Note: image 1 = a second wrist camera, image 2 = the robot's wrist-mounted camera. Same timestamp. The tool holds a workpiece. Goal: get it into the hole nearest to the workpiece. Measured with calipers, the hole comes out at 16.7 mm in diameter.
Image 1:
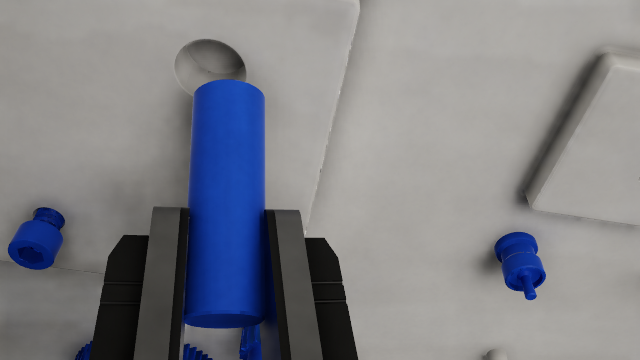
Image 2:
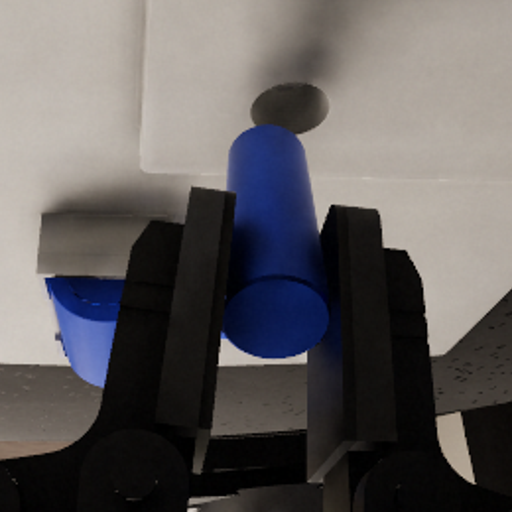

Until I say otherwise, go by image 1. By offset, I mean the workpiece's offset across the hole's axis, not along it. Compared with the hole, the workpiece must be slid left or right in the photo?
Left
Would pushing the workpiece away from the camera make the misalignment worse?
No
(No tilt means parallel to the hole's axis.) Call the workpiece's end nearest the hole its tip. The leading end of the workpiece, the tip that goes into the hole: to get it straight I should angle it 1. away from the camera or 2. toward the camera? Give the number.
1
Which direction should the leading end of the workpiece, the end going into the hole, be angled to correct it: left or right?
right
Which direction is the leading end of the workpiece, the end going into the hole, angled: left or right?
left
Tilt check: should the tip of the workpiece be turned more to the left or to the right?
right
